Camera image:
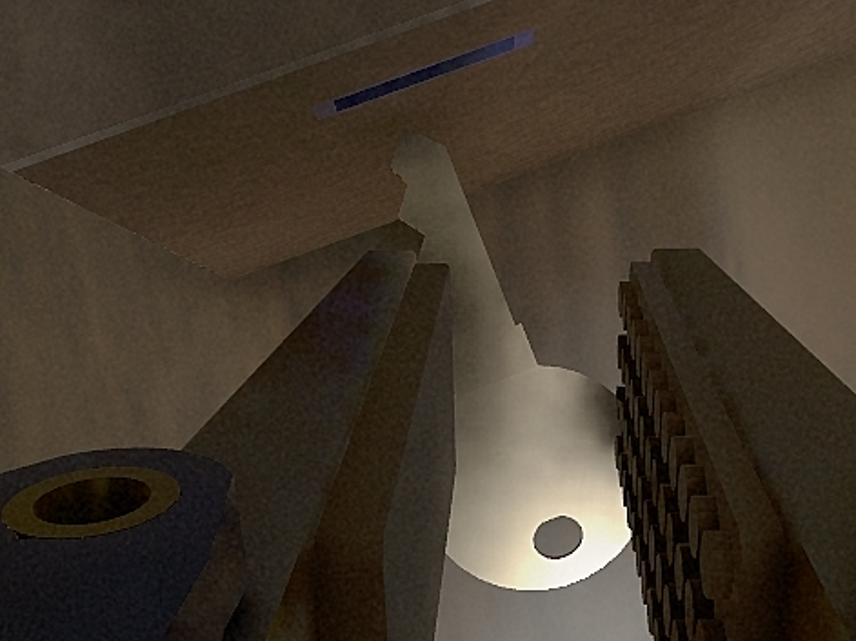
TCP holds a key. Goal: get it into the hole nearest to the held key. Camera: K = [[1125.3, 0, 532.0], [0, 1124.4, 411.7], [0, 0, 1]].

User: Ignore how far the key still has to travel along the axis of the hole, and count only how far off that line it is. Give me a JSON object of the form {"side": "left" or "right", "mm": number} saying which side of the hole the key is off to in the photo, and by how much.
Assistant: {"side": "left", "mm": 3.2}

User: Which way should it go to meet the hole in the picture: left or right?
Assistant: Right

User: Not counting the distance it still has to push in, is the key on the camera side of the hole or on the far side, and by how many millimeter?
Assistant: On the far side, 9.6 mm.

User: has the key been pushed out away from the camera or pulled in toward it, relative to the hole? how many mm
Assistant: pushed out away from the camera, 9.6 mm
